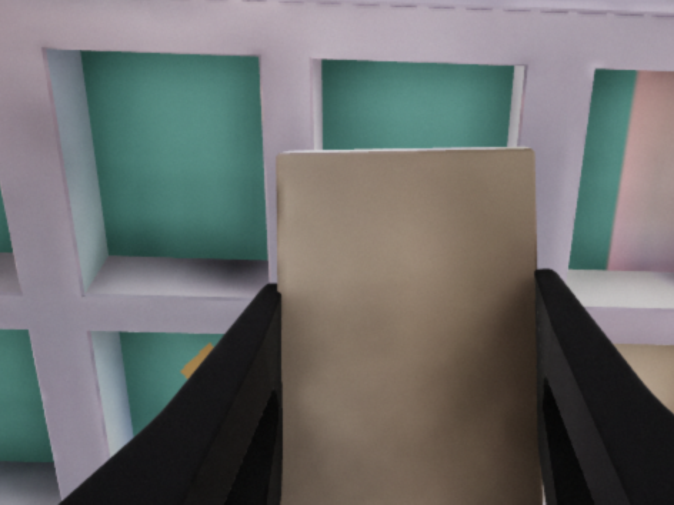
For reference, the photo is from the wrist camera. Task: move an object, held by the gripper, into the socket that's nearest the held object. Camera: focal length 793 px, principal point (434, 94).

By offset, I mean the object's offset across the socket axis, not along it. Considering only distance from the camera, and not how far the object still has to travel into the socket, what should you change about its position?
Move it farther from the camera
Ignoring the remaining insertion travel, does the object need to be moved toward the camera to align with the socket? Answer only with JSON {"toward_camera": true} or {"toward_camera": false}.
{"toward_camera": false}
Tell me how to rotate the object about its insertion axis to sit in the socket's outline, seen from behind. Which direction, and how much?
Clockwise, 3 degrees
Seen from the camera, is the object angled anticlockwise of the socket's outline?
Yes
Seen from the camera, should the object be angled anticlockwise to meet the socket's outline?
No
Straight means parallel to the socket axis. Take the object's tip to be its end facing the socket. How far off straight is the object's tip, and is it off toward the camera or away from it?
25°, away from the camera
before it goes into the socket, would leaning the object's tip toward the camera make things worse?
no
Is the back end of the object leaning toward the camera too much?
Yes
